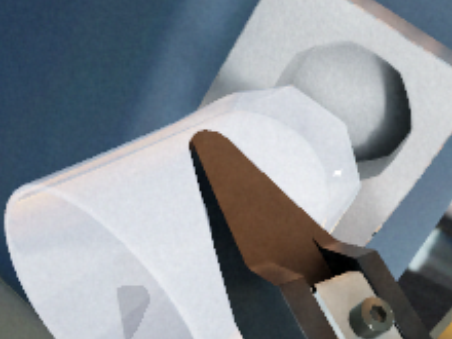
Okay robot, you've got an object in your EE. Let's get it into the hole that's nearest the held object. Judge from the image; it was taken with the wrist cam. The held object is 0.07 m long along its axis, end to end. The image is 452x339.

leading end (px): (288, 156)
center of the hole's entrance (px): (338, 114)
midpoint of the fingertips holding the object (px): (153, 199)
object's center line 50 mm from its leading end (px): (165, 259)
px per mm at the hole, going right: 3.1
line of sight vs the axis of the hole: 19.0°
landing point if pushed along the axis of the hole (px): (320, 128)
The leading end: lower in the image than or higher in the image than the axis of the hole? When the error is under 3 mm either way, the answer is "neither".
lower
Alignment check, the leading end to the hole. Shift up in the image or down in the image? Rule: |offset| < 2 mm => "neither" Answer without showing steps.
up
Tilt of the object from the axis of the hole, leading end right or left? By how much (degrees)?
right, 9.3°
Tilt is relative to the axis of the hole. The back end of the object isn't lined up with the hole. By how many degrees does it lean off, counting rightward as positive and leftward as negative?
-9.3°
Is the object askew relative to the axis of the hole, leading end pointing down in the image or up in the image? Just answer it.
up
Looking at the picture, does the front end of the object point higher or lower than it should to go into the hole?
higher
